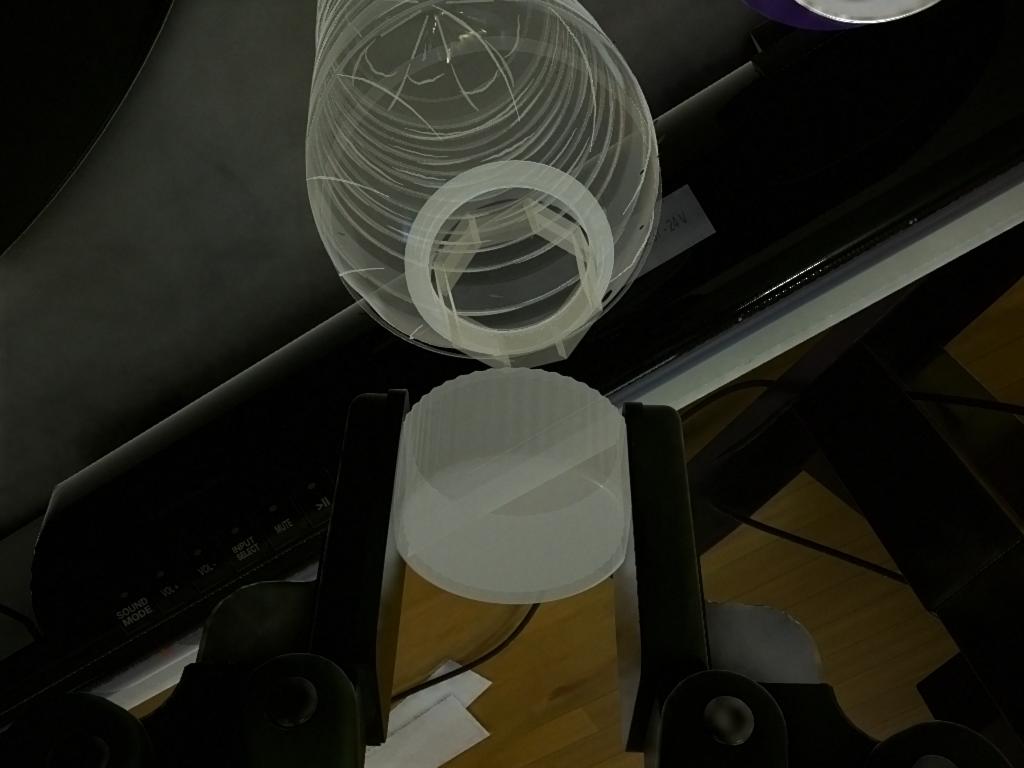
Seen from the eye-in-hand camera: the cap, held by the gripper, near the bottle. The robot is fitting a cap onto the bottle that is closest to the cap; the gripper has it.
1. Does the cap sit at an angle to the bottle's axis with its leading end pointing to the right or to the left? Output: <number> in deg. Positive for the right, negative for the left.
11
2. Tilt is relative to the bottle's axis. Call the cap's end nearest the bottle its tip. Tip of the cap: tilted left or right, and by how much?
Right by 11°
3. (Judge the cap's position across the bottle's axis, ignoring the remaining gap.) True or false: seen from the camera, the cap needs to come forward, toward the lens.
True
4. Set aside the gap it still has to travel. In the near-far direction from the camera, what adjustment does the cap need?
Move it nearer the camera.
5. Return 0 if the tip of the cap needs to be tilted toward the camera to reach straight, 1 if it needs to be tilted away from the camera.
1
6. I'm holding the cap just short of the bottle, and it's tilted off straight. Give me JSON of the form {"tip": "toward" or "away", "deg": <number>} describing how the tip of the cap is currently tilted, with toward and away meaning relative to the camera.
{"tip": "toward", "deg": 11}
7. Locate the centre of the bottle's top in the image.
(521, 301)
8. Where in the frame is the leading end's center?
(515, 450)
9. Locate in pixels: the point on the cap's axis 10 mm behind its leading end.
(513, 514)
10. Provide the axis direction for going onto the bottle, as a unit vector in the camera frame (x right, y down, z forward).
[-0.13, -0.52, 0.84]
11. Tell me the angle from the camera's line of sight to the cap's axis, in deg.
48°
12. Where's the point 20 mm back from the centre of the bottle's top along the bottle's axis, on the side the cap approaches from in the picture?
(542, 374)
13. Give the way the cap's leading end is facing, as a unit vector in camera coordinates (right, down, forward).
[0.02, -0.70, 0.71]
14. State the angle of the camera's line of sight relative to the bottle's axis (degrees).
29°
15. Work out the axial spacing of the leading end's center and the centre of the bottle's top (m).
0.0269 m
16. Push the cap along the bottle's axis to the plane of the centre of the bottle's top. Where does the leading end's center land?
(490, 344)
